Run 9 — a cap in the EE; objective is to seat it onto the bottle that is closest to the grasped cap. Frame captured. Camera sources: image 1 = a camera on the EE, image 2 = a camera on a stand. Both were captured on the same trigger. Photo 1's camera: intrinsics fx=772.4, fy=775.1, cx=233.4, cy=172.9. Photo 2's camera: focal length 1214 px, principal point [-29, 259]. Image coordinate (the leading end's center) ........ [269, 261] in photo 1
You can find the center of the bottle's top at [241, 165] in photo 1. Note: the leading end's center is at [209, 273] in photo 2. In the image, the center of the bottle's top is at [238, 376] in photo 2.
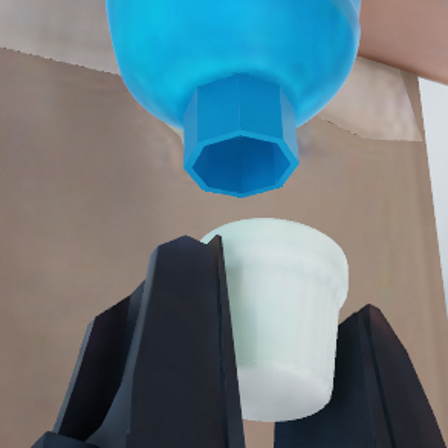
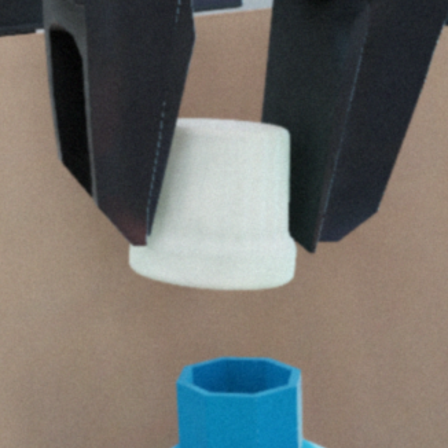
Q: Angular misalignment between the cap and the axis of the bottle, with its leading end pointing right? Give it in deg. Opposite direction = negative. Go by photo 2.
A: -7
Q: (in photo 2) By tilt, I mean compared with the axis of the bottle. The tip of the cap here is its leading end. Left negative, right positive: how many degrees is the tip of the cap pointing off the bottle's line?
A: -7°
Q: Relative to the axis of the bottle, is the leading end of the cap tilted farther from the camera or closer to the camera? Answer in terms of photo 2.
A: closer
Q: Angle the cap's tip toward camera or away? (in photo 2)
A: away
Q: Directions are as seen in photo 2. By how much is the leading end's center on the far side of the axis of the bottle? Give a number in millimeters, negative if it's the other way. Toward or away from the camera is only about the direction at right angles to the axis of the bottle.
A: -2.4
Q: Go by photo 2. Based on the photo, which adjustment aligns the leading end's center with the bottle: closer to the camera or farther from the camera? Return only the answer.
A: farther
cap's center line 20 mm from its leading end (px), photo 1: [263, 372]
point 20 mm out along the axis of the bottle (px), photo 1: [245, 265]
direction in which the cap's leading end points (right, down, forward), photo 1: [0.08, -0.77, 0.63]
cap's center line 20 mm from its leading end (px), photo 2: [220, 148]
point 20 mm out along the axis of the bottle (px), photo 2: [234, 258]
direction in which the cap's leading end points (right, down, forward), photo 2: [-0.04, 0.98, 0.21]
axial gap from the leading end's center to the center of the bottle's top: 18.3 mm
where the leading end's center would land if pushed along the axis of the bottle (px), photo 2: [214, 381]
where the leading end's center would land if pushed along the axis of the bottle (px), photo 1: [264, 171]
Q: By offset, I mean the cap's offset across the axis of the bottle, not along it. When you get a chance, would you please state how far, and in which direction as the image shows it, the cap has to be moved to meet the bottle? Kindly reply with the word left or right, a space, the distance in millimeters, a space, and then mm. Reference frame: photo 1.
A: left 4.0 mm
